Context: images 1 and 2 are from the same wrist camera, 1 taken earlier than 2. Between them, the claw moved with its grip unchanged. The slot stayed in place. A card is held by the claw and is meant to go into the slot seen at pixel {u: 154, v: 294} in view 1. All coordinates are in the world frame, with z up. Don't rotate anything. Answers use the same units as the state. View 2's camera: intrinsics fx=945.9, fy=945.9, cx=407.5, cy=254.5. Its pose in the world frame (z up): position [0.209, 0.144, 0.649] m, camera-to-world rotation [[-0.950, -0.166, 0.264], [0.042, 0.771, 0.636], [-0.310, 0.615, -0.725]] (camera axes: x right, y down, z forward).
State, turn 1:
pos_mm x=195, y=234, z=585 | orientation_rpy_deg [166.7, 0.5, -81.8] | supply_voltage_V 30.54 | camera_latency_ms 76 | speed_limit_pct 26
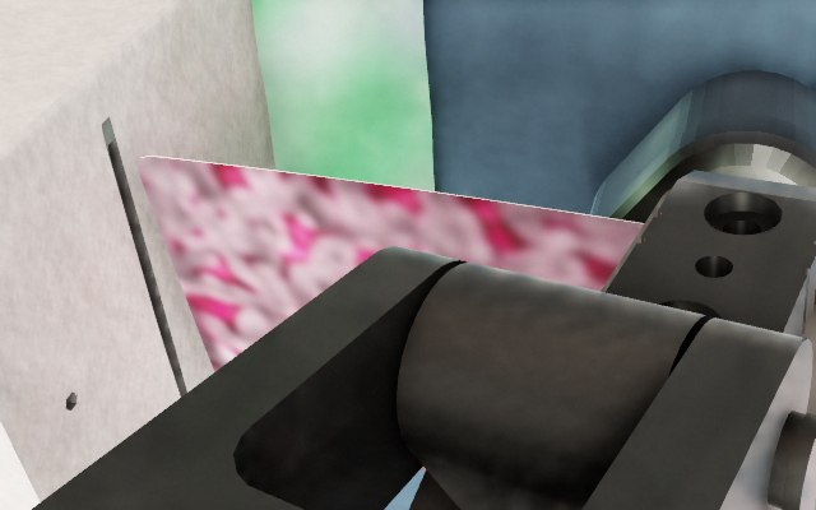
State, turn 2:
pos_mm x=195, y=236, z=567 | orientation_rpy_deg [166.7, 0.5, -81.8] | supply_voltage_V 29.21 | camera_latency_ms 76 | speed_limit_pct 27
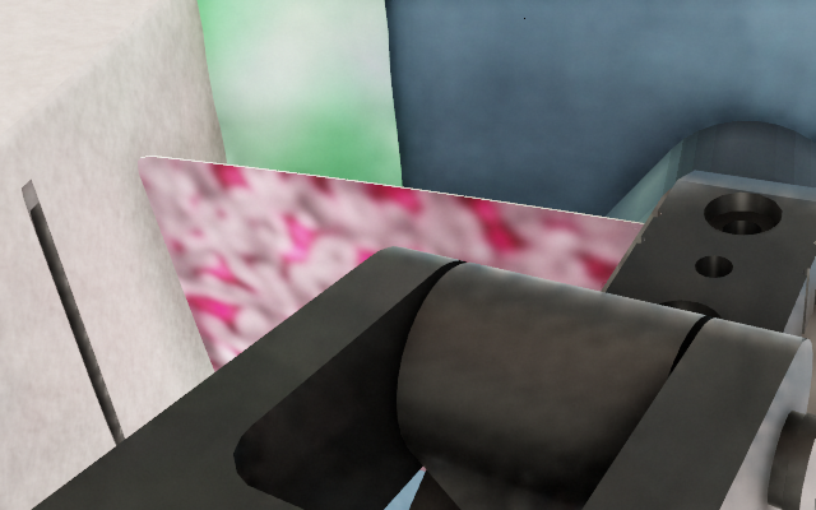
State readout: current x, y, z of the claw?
x=195, y=236, z=567

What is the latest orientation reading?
[166.7, 0.5, -81.8]
